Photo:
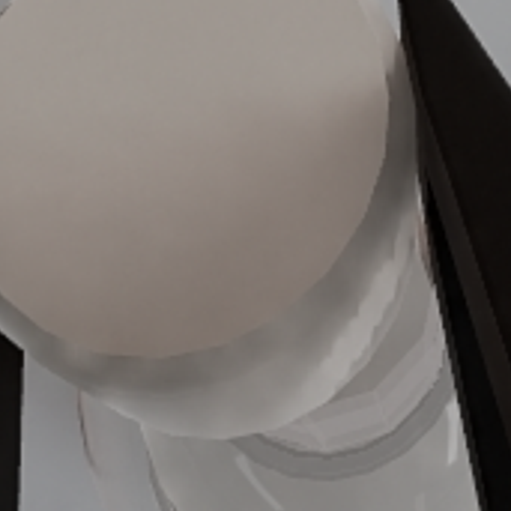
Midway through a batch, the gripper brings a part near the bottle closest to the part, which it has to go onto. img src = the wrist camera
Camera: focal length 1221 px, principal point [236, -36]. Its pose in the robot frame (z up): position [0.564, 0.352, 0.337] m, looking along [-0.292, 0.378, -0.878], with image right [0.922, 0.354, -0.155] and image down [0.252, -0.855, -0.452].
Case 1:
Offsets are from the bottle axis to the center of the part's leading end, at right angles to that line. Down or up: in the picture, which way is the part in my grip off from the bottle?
down
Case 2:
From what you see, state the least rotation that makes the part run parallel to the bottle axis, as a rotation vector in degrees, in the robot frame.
[0, -1, 0]
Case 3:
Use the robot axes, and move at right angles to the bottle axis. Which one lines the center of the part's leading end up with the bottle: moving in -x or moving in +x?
+x
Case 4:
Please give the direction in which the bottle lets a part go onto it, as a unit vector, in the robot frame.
[0.00, 0.00, -1.00]
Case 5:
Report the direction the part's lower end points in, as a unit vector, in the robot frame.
[-0.02, 0.01, -1.00]
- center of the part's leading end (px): [224, 223]
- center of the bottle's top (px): [301, 268]
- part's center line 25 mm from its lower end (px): [175, 140]
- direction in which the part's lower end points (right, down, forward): [0.14, 0.44, 0.89]
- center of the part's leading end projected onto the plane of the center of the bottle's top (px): [257, 278]
